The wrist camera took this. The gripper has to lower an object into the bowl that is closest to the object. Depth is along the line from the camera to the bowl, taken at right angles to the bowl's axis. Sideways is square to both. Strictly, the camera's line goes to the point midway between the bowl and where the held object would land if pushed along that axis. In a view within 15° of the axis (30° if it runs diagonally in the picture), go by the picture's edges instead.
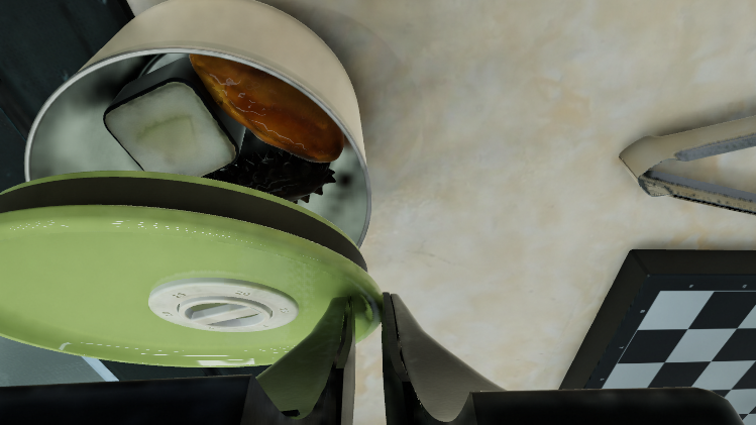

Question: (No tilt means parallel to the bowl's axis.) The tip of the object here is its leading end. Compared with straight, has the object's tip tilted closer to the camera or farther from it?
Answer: Closer to the camera.
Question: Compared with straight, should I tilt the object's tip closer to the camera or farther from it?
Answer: Farther from the camera.
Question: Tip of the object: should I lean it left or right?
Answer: Right.
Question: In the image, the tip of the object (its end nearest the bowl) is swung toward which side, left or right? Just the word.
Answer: left
